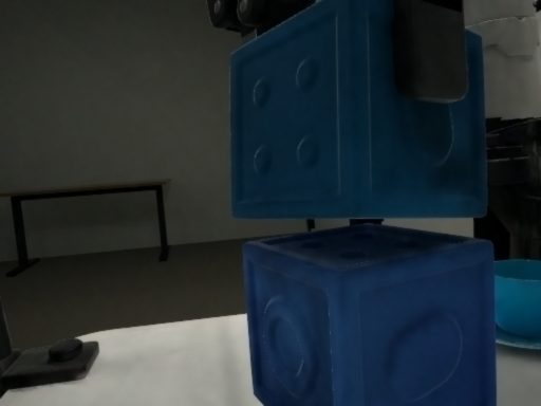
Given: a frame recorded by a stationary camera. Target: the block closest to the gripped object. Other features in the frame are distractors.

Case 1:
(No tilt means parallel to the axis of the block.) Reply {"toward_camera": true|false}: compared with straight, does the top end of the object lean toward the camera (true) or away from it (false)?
{"toward_camera": false}

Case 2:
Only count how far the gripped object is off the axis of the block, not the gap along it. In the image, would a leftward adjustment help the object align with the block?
No

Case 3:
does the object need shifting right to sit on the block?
yes

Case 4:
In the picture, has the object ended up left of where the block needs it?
Yes

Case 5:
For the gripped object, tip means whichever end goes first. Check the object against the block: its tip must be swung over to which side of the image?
Right
